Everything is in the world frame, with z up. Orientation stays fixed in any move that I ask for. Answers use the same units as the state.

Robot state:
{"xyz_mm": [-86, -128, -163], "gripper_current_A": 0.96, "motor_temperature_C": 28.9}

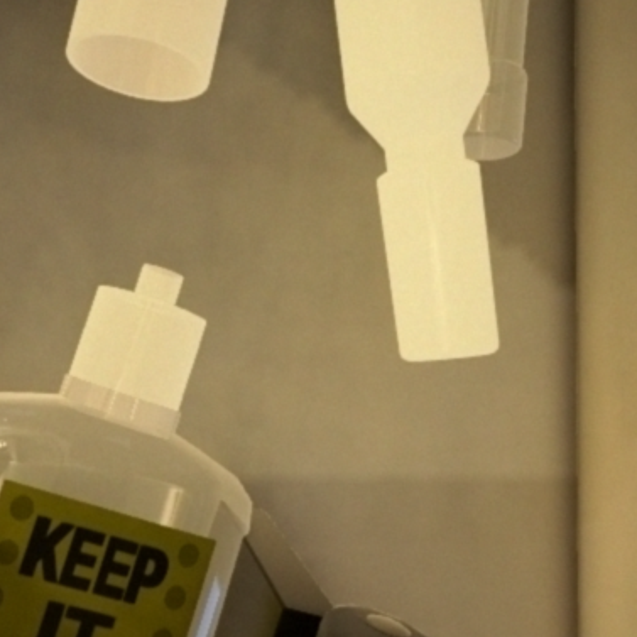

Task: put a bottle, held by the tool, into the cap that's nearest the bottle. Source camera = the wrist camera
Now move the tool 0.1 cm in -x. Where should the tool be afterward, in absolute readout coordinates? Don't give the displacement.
[-87, -128, -163]
